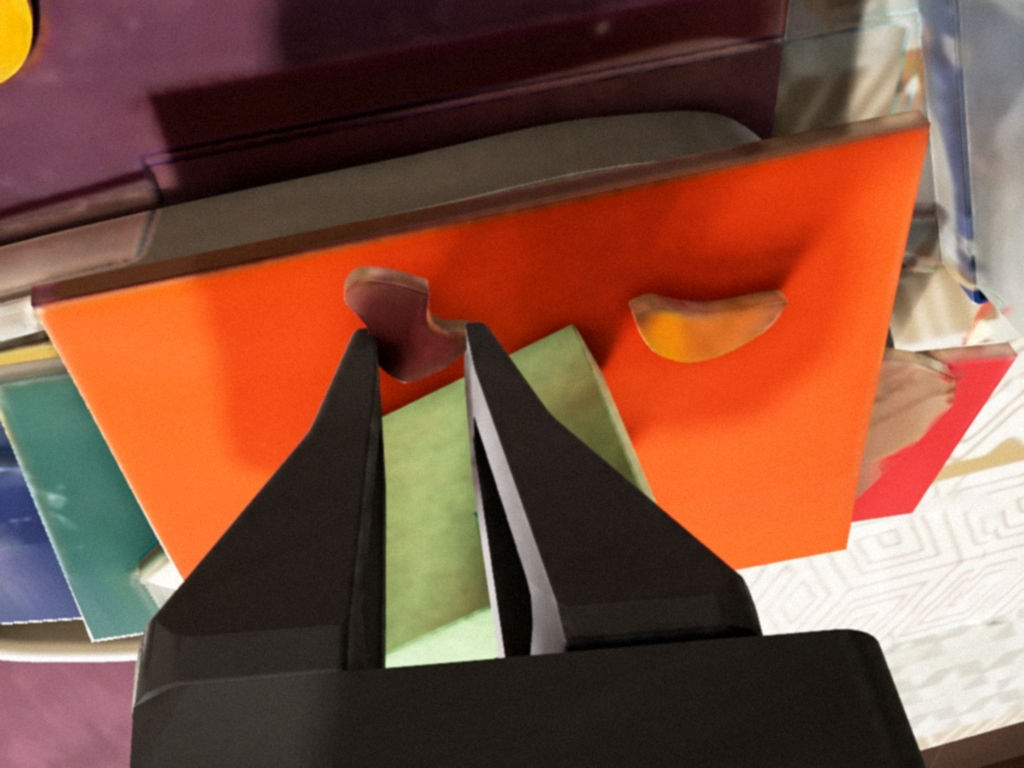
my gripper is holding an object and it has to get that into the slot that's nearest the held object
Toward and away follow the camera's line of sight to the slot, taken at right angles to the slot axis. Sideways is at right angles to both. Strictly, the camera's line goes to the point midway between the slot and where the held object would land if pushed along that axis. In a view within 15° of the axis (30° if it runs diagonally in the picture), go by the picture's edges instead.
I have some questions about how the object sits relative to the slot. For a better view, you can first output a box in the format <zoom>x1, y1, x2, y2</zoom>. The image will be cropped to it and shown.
<zoom>260, 240, 650, 630</zoom>
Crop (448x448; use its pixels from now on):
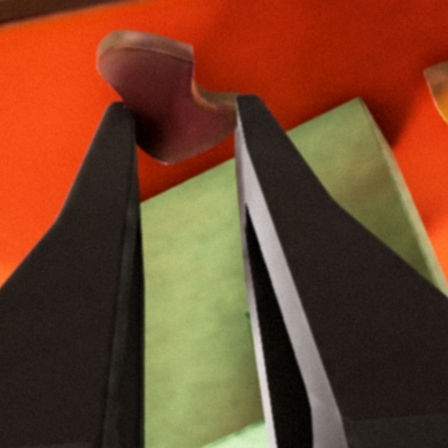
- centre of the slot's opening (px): (305, 307)
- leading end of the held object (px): (206, 142)
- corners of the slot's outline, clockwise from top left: (243, 314), (354, 261), (369, 300), (255, 354)
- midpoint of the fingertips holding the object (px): (185, 131)
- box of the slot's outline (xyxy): [243, 261, 369, 354]
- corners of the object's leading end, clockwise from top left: (168, 153), (243, 114), (245, 131), (169, 170)
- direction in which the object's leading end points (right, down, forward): [0.49, 0.60, 0.63]
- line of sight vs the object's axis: 54°
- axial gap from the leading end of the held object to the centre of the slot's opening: 28.9 mm
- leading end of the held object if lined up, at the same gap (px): (222, 205)
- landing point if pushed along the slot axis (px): (287, 247)
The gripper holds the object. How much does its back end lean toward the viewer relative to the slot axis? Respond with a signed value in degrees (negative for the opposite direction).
-10
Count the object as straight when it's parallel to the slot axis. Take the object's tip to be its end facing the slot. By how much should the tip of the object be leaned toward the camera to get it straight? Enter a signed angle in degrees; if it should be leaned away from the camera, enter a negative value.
-10°
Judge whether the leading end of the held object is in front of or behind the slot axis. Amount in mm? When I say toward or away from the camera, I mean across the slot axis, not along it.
10.8 mm behind
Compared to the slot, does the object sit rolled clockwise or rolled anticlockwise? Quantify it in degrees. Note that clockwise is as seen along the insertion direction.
4° clockwise
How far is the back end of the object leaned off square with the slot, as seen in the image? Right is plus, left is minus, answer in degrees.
-3°
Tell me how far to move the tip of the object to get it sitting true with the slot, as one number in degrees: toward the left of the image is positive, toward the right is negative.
3°
